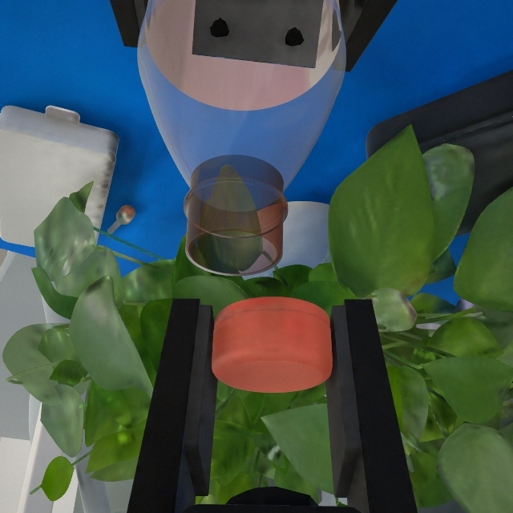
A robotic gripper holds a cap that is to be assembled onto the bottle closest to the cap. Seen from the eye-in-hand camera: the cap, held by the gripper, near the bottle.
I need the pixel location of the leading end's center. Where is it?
(272, 321)
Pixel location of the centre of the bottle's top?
(234, 253)
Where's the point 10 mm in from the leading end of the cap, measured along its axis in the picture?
(272, 358)
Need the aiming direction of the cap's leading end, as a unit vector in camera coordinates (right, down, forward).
[0.01, -0.86, 0.51]
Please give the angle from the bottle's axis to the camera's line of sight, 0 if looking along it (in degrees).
60°
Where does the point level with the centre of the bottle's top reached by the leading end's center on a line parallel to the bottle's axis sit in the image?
(272, 268)
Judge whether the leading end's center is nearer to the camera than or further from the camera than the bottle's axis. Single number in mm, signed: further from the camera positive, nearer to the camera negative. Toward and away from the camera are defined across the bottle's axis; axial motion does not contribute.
7.1
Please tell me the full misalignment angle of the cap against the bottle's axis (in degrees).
1°
